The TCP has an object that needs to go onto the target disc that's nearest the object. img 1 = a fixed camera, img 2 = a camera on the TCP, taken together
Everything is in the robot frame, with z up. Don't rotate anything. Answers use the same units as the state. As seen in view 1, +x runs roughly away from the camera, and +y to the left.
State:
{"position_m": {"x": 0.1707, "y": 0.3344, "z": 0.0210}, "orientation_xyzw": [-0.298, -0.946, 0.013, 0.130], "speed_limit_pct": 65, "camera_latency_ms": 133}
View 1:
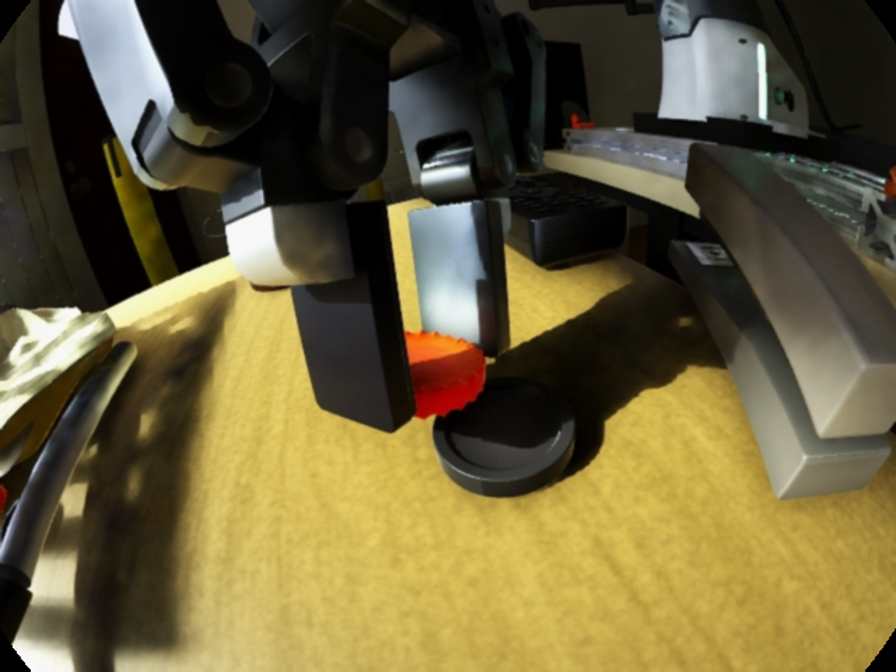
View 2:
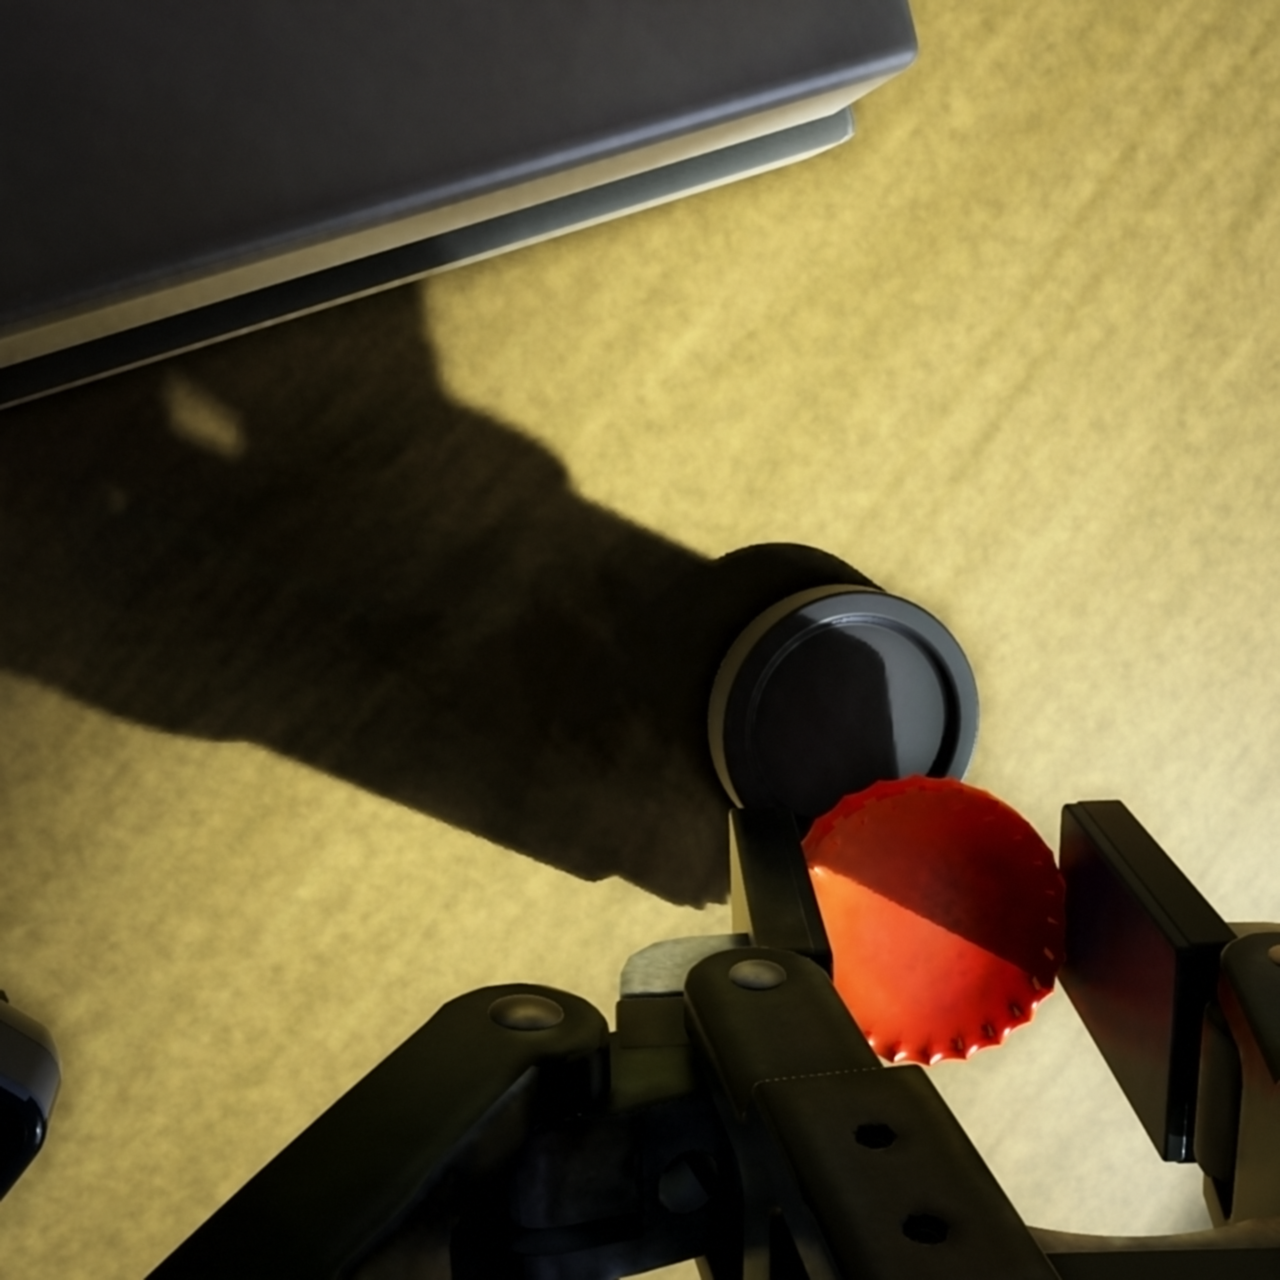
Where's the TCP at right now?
{"x": 0.1707, "y": 0.3344, "z": 0.0210}
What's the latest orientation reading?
[-0.298, -0.946, 0.013, 0.130]
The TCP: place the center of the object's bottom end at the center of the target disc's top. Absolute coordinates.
{"x": 0.1623, "y": 0.3160, "z": 0.0125}
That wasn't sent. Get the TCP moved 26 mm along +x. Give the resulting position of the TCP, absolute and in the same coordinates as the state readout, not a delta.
{"x": 0.1967, "y": 0.3344, "z": 0.0210}
